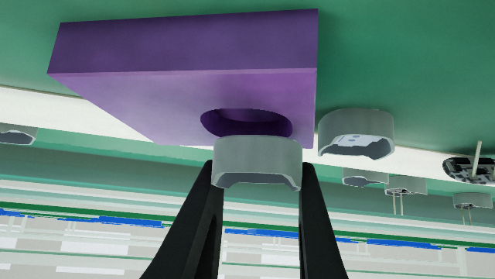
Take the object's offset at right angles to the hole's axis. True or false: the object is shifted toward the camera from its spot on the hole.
False

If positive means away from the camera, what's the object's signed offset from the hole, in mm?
+2 mm

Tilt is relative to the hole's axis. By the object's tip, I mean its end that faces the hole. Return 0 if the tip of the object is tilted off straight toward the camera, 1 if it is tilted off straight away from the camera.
0

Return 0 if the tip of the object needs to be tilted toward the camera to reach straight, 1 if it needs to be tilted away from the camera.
1

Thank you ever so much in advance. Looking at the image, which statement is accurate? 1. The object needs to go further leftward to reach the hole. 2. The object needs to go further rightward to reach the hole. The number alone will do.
1

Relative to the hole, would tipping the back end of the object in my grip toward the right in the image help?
No

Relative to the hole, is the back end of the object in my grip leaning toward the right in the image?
Yes
